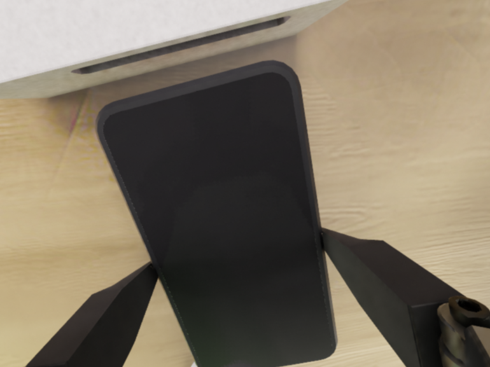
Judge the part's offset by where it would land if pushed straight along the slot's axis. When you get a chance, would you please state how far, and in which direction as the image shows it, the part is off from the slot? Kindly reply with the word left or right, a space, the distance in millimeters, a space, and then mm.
left 2.2 mm

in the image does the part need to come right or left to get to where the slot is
right
